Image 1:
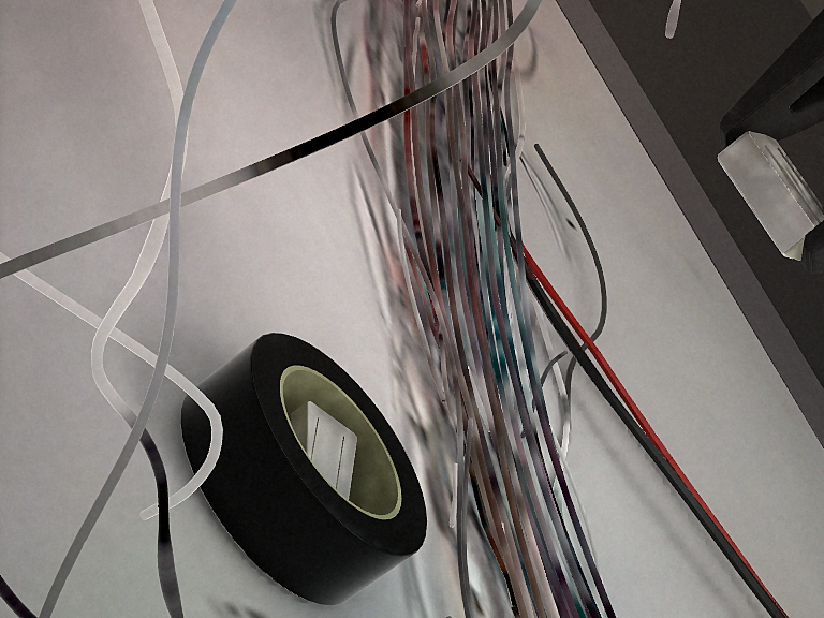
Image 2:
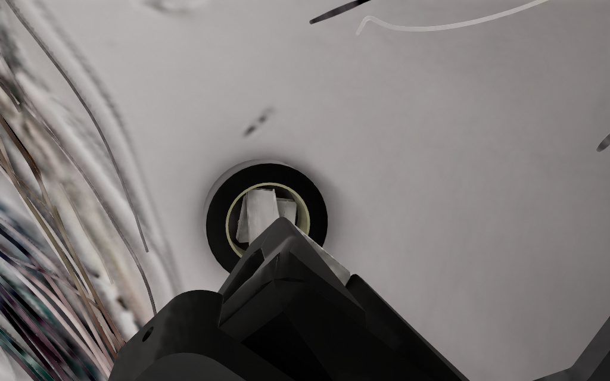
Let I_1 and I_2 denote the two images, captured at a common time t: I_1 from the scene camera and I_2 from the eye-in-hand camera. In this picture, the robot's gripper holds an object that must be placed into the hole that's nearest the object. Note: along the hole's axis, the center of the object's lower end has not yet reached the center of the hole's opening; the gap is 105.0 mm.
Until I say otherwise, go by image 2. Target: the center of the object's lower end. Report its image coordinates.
[297, 269]

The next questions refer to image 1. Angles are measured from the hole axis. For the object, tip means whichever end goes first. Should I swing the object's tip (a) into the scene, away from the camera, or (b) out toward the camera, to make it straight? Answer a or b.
a

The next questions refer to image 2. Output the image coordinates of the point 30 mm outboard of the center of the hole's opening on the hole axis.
[280, 239]

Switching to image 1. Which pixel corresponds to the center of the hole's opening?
[341, 441]

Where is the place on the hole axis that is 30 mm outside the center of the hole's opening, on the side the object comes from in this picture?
[447, 364]

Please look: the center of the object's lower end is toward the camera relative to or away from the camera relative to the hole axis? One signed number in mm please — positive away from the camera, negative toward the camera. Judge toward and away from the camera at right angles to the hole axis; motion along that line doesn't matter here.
-4

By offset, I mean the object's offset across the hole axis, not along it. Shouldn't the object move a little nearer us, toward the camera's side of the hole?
No

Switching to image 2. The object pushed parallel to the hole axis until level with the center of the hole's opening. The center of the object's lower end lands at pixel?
[247, 209]

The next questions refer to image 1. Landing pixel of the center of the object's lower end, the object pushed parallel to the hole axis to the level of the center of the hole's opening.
[368, 489]

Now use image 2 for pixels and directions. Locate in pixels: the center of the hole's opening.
[268, 224]

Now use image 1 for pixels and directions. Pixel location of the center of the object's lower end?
[761, 208]

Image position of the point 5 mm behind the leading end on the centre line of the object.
[781, 193]

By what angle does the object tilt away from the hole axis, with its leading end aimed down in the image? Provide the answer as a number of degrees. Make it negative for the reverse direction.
3

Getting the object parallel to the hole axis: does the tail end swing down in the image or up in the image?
Down

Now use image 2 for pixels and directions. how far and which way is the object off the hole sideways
10 mm left
